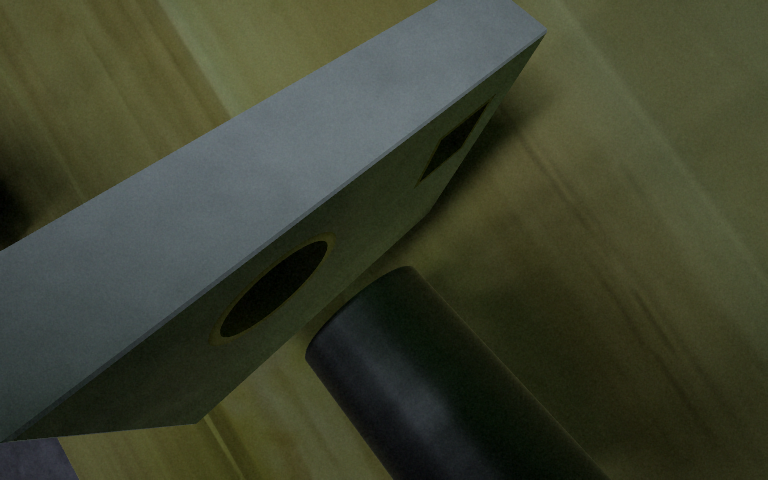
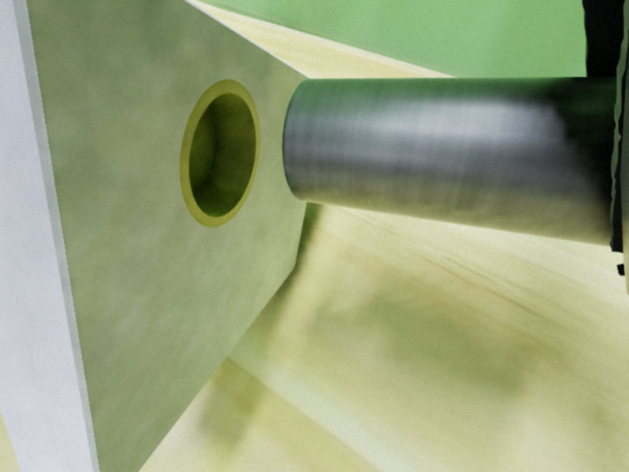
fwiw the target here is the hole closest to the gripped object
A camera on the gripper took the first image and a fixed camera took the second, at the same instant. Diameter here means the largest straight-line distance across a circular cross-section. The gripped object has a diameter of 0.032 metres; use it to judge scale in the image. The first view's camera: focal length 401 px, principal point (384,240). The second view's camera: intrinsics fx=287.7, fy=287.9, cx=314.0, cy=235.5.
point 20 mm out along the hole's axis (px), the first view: (334,348)
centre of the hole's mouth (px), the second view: (228,159)
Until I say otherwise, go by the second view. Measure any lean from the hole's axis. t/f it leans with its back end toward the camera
true
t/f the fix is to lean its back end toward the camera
false
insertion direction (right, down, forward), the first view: [-0.71, -0.69, 0.15]
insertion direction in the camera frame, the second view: [-0.95, -0.27, 0.18]
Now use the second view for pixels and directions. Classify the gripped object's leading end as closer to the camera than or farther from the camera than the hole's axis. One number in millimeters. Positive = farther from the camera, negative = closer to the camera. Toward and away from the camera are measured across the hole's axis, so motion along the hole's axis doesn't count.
7.6
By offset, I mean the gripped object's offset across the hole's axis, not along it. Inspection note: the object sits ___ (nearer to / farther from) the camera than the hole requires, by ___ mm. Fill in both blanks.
Farther from, 7.6 mm
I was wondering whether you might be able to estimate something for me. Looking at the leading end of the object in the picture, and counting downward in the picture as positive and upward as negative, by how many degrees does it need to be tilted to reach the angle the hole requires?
-7°
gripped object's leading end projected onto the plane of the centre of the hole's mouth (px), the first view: (305,255)
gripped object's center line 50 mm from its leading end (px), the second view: (515,159)
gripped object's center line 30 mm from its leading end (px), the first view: (452,422)
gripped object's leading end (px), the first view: (361,312)
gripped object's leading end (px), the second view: (307,143)
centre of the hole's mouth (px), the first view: (277,288)
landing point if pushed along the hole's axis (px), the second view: (246,129)
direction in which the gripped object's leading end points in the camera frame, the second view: [-0.93, -0.18, 0.33]
